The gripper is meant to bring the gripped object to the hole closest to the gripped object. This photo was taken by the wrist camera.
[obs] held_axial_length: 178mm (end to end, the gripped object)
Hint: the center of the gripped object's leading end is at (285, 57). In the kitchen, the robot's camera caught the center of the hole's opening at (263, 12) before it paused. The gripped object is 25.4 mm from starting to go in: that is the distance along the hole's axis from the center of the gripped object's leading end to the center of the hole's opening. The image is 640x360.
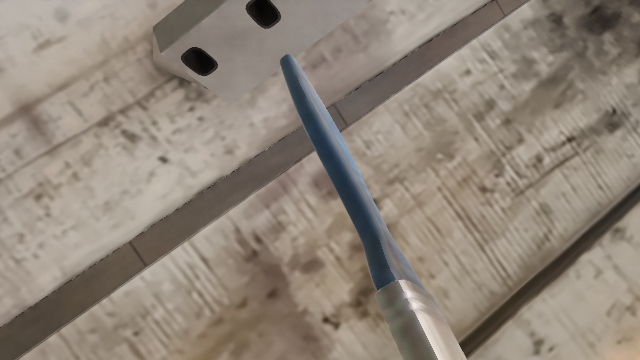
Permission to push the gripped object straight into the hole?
No. Tilt the gripped object's rear end 3.3° farther from the camera, pivoting on its leading end. Shift the gripped object 0.0016 m closer to the camera. Then guide it straight in.
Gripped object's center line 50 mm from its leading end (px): (333, 152)
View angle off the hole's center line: 40.2°
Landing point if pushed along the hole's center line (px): (265, 15)
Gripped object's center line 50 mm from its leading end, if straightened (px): (334, 157)
